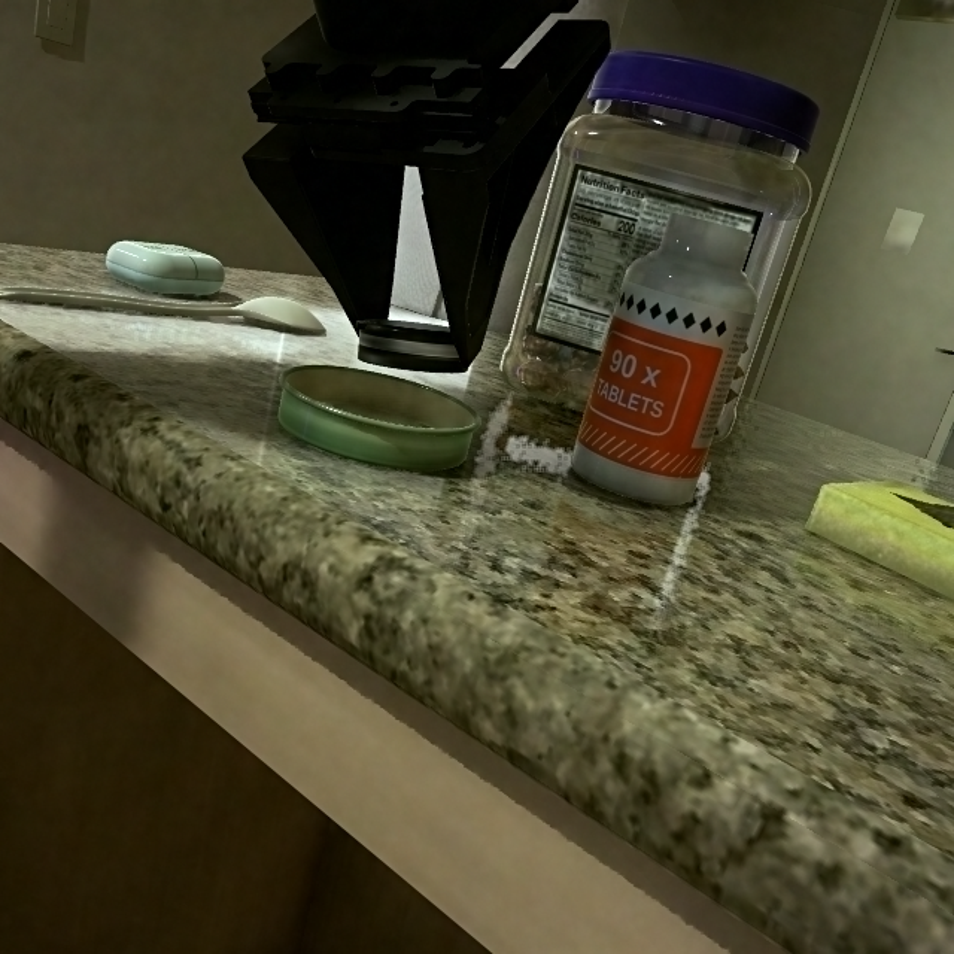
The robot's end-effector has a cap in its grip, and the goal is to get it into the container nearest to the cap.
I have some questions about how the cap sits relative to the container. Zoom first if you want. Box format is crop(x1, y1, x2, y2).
crop(200, 200, 600, 600)
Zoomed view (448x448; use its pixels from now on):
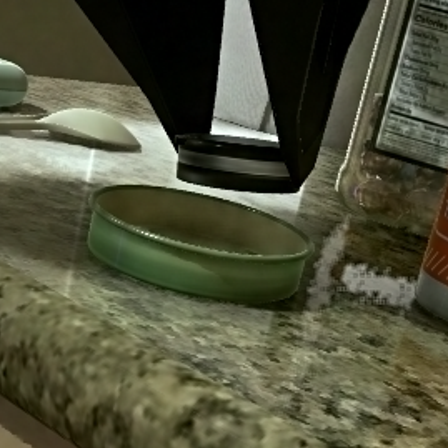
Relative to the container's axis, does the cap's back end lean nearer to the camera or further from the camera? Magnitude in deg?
further, 5°
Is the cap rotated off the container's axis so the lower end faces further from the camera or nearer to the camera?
nearer
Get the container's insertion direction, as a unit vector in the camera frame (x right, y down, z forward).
[-0.24, 0.92, 0.29]
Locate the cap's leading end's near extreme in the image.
(236, 191)
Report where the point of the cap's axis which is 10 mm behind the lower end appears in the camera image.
(241, 153)
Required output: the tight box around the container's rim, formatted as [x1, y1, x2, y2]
[96, 185, 308, 255]
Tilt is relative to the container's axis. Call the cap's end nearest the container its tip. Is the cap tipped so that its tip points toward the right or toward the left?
Its tip points toward the right.
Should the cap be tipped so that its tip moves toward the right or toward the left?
Its tip should move toward the left.
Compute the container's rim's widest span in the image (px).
217 px
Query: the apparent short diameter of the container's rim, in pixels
50 px
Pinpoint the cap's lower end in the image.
(238, 184)
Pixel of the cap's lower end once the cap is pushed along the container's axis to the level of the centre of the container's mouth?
(229, 221)
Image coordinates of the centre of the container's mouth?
(204, 218)
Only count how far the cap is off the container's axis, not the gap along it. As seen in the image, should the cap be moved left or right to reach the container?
Left
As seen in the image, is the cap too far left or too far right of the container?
Too far right
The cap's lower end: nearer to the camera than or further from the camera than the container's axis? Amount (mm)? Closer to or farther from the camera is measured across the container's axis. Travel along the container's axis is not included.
Can't tell exactly from this view: probably between 3.0 mm nearer and 7.0 mm further. A closer look or another angle would help.
